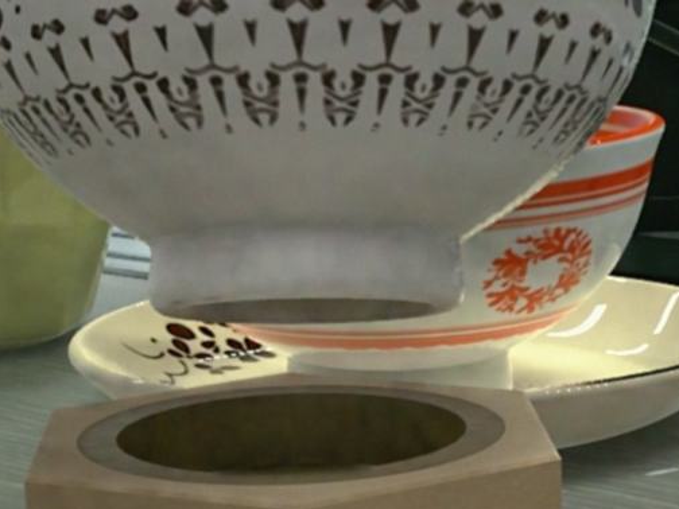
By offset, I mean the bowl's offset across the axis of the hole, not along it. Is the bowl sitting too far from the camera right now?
No
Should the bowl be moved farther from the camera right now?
Yes
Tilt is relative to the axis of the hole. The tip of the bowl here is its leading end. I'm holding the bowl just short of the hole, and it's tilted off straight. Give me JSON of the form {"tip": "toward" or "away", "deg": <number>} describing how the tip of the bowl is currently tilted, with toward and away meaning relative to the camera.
{"tip": "toward", "deg": 15}
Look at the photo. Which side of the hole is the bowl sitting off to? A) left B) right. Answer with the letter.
B
